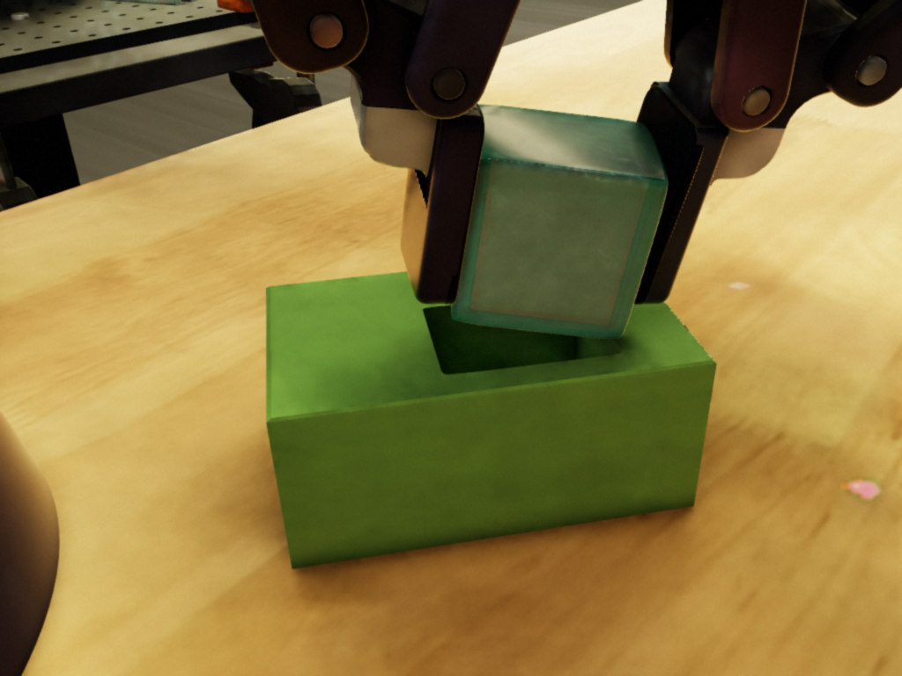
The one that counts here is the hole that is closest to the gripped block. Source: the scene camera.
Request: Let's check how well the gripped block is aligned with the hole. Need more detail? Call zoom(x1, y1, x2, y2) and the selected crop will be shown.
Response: zoom(330, 70, 730, 470)
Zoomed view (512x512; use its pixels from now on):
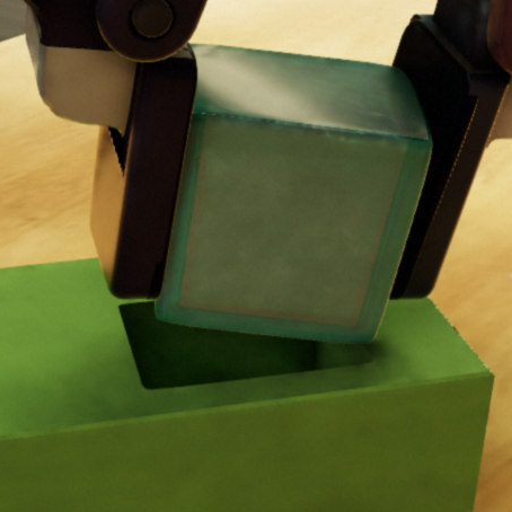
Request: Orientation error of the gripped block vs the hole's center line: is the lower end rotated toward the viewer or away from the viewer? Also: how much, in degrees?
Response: 6.5° away
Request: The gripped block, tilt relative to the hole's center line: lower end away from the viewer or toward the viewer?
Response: away
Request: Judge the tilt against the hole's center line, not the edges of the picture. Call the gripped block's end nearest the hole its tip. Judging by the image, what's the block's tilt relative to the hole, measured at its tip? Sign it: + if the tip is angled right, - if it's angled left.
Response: -9.0°
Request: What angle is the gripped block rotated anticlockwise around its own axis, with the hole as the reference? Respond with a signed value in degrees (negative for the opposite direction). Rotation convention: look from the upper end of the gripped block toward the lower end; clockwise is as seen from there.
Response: -10.4
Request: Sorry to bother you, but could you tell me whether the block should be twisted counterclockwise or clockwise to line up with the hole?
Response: Counterclockwise
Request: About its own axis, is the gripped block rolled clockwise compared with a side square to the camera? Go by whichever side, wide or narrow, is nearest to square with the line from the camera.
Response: no
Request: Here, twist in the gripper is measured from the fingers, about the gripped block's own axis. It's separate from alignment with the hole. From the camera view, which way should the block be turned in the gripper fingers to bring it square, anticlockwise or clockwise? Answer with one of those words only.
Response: anticlockwise
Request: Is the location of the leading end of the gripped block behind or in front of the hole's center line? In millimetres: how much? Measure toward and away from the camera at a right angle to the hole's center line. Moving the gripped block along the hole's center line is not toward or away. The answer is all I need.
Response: 2.1 mm behind
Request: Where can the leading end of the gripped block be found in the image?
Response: (257, 288)
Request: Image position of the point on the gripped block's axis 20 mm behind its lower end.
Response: (282, 176)
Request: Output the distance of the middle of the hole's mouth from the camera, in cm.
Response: 17.2 cm
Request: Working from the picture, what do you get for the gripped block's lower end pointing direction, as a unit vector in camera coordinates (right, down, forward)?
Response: [-0.12, 0.78, 0.62]
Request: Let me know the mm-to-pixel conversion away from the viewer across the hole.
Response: 3.2
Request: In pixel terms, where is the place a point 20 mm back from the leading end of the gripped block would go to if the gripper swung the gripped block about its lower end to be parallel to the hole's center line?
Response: (260, 168)
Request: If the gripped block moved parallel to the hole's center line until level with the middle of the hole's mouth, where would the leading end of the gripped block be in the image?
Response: (256, 325)
